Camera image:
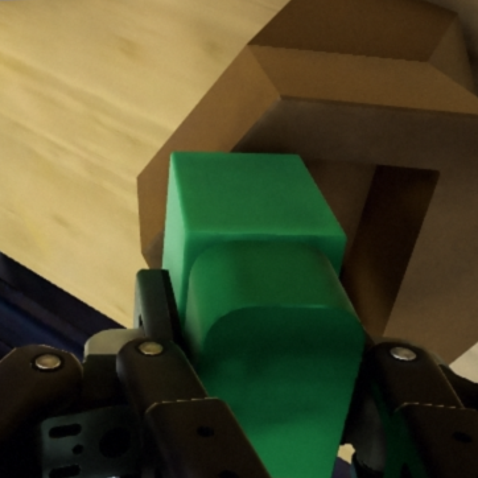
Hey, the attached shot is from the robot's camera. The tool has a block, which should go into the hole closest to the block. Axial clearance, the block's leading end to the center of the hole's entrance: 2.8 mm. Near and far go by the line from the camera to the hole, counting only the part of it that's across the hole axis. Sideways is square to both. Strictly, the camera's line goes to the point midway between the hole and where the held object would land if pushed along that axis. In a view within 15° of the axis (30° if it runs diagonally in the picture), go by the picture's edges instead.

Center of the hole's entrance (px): (343, 272)
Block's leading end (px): (222, 262)
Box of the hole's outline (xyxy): [259, 158, 441, 370]
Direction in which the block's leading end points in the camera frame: [0.02, -0.45, 0.89]
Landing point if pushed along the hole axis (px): (220, 256)

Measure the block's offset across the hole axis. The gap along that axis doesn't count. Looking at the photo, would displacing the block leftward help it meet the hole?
No

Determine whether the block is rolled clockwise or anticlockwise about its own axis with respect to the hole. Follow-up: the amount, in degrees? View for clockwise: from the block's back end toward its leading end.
4° anticlockwise

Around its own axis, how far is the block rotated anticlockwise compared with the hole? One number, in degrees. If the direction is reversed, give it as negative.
4

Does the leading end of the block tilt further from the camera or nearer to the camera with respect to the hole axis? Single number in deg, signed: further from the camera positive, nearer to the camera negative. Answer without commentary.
-1

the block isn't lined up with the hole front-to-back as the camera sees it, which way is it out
forward, toward the camera

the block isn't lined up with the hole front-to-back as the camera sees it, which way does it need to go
back, away from the camera

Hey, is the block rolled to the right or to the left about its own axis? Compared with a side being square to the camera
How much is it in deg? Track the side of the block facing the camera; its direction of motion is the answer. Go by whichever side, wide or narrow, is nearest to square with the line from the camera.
18° right
